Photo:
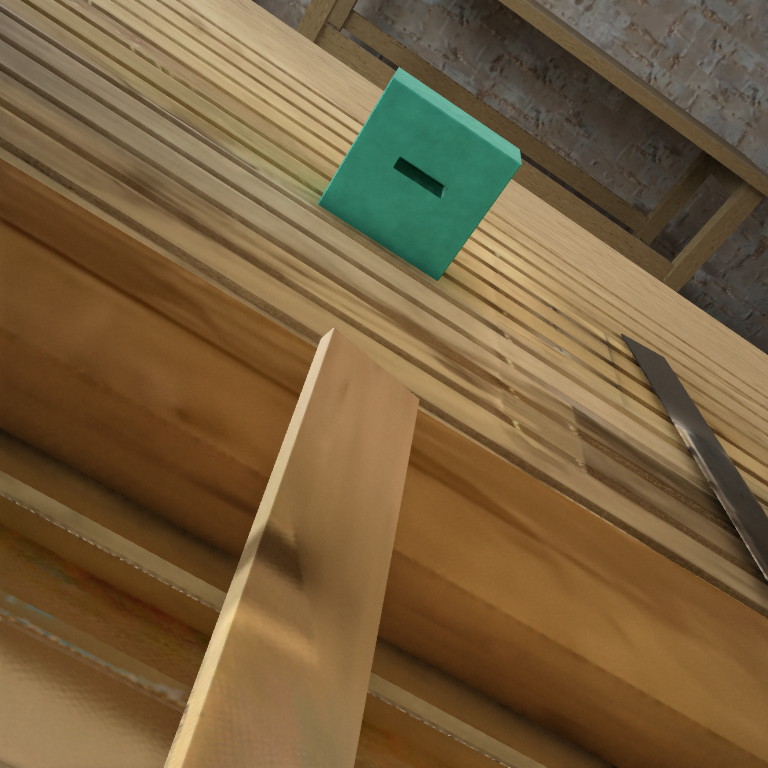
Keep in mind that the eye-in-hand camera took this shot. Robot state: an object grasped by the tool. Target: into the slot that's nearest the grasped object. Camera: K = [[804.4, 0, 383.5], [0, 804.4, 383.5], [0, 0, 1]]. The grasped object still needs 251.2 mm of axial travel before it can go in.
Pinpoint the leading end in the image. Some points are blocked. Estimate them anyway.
[371, 369]
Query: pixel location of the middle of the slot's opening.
[420, 177]
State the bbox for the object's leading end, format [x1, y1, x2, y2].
[319, 327, 420, 408]
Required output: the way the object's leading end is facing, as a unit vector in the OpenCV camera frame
[0.15, -0.62, 0.77]
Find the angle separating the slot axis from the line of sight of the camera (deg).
16°
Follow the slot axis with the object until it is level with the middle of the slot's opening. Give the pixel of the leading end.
[431, 143]
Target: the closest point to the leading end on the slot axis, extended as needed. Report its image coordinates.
[352, 428]
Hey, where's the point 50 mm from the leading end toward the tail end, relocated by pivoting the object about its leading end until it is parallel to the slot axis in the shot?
[339, 485]
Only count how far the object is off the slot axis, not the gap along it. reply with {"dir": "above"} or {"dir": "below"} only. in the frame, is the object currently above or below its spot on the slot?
{"dir": "above"}
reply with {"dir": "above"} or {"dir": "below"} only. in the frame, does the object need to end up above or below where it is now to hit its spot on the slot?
{"dir": "below"}
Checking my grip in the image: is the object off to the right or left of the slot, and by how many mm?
Right, 5.2 mm
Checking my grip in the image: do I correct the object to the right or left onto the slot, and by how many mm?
Left, 5.2 mm
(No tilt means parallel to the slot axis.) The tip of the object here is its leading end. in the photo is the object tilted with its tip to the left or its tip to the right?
right
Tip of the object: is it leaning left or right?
Right.
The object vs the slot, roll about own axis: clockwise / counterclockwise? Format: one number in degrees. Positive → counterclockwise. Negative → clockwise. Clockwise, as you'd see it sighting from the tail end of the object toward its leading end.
-11
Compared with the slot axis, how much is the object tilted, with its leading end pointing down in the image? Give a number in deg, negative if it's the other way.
-9
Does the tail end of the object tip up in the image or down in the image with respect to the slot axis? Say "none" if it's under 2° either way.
down
